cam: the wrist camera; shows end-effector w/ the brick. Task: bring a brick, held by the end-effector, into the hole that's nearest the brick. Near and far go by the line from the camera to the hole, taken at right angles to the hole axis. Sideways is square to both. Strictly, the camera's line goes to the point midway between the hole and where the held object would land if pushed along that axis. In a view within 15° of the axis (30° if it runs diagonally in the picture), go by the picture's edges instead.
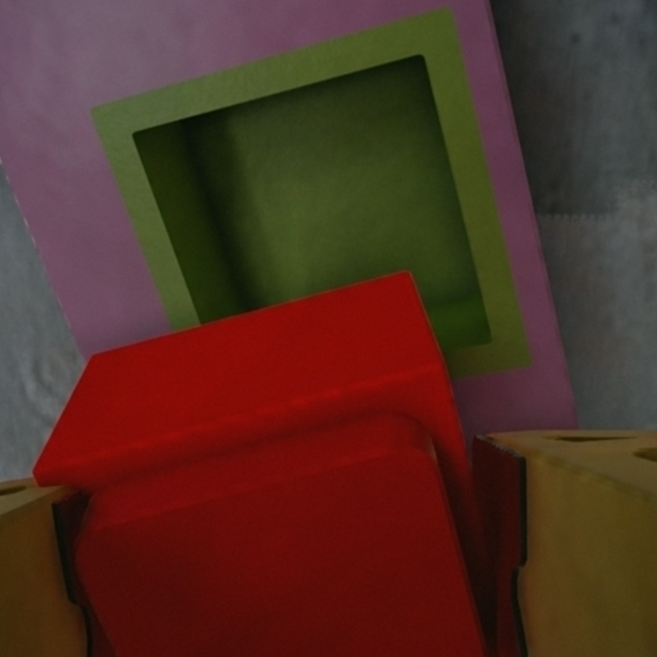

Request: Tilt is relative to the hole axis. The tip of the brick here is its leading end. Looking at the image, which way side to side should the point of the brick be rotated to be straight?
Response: Right
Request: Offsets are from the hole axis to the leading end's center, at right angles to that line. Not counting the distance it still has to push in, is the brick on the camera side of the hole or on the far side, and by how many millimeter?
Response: On the far side, 16.5 mm.
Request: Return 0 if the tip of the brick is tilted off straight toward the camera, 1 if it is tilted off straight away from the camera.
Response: 1
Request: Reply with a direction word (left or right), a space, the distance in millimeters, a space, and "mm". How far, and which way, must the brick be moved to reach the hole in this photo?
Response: left 6.7 mm
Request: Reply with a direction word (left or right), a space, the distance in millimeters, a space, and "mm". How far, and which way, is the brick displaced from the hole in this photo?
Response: right 6.7 mm
